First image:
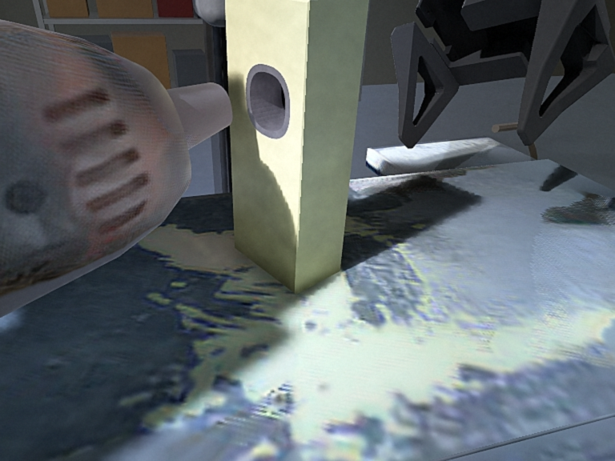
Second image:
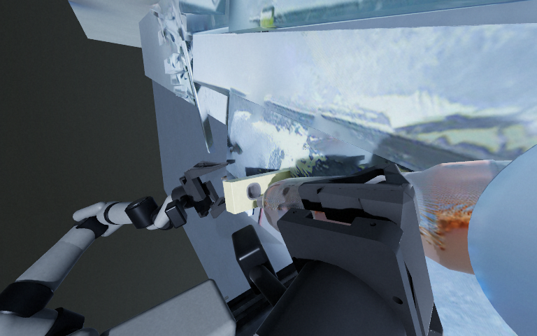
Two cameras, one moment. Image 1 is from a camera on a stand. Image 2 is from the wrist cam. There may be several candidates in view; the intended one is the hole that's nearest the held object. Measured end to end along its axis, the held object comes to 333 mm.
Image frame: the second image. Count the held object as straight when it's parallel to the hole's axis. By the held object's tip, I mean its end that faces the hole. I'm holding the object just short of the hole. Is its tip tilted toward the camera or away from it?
Toward the camera.
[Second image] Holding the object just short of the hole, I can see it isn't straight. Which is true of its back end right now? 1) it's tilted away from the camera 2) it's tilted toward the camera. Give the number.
1
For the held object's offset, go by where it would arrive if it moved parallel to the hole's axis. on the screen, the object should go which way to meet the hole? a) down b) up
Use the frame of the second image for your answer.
b
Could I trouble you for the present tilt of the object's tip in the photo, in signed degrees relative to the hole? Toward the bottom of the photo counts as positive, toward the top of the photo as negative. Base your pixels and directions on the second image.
+7°
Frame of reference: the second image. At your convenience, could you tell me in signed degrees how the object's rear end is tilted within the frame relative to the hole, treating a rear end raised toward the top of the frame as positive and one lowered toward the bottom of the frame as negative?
+7°
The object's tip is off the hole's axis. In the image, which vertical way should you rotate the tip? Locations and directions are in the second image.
Up
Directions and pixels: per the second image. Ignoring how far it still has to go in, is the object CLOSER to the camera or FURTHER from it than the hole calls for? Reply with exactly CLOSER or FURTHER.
FURTHER
